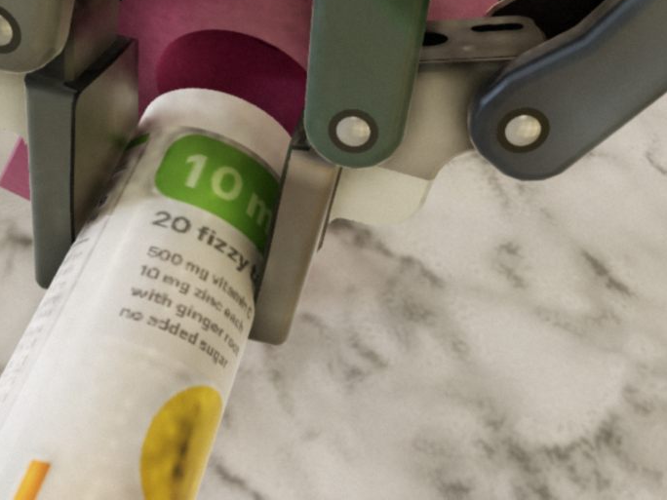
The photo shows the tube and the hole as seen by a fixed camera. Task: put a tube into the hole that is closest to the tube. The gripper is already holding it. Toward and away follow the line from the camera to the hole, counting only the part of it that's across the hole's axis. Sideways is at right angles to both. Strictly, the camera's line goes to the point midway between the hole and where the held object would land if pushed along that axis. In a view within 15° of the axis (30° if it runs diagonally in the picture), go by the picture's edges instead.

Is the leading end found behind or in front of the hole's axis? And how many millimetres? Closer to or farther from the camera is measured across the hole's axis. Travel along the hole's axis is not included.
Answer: 5 mm behind
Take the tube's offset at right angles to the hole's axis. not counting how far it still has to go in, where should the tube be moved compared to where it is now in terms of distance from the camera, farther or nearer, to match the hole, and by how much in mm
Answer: nearer, 5 mm
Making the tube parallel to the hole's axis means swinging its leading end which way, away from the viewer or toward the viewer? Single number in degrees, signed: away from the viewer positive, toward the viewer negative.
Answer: 0
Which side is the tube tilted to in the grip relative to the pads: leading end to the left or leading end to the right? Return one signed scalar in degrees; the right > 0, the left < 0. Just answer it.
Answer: 0
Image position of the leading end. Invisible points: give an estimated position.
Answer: (222, 149)
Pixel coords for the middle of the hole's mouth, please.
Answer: (241, 101)
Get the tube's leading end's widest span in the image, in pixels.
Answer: 167
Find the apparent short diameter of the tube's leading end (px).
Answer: 100
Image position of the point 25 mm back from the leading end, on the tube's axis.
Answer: (172, 266)
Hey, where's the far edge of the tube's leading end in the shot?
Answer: (204, 191)
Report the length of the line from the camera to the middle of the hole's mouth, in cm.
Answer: 12.2 cm
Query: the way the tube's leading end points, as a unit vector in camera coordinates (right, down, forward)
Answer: [0.17, -0.79, 0.59]
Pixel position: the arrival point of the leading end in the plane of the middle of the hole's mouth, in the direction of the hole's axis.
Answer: (234, 119)
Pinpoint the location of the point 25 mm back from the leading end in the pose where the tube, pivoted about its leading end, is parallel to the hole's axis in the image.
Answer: (172, 267)
